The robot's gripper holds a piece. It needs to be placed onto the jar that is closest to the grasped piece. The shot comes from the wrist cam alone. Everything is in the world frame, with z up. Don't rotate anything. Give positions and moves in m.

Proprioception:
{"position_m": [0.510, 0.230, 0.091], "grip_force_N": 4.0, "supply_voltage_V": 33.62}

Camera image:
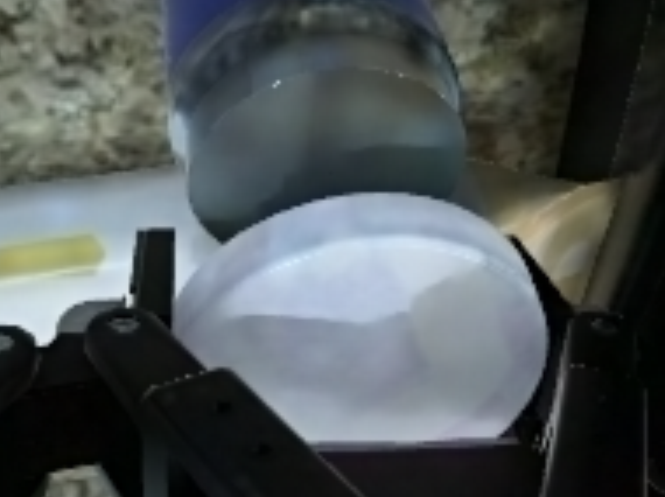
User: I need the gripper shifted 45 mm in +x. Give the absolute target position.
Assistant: [0.555, 0.230, 0.091]
